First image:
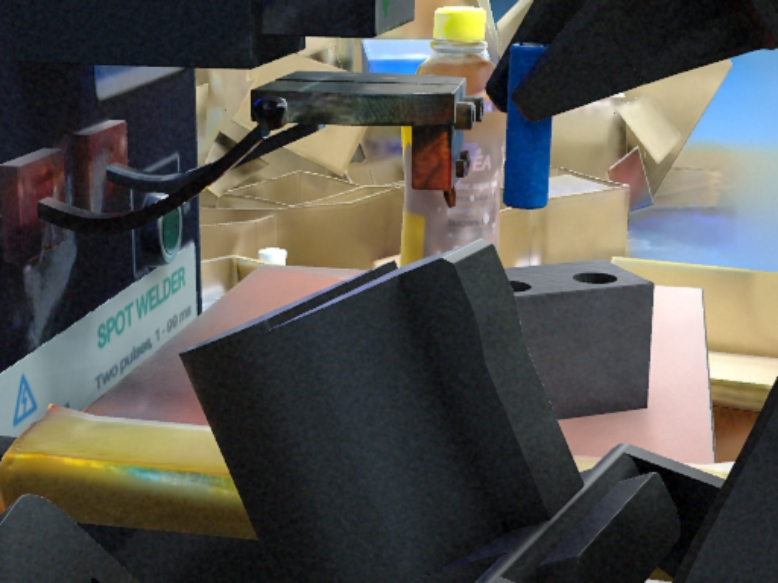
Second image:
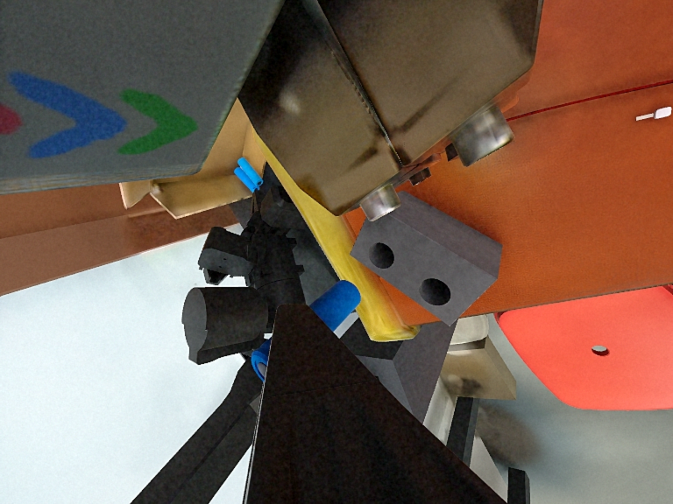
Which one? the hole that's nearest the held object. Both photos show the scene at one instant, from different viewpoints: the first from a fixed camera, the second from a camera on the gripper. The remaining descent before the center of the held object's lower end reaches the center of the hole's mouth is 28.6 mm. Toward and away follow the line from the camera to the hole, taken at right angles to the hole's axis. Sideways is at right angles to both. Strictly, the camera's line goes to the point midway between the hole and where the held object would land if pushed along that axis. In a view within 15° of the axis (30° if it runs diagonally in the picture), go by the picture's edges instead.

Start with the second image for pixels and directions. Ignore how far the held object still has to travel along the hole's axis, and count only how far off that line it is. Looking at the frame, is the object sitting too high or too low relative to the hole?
Too low
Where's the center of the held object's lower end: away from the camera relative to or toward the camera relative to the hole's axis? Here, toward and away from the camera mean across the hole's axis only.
away
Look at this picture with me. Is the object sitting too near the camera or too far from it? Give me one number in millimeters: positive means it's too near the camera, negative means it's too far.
-8.0 mm
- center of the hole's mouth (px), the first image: [508, 286]
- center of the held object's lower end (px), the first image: [525, 205]
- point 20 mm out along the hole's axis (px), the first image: [510, 226]
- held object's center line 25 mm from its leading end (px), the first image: [529, 126]
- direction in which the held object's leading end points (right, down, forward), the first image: [-0.03, 0.96, 0.26]
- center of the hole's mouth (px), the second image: [380, 255]
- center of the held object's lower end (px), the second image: [348, 292]
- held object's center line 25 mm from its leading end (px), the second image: [314, 324]
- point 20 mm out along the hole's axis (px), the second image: [362, 271]
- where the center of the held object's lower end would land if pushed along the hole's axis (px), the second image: [375, 268]
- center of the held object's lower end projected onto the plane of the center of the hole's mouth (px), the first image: [522, 292]
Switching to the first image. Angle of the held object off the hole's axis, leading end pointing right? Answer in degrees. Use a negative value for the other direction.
-1.1
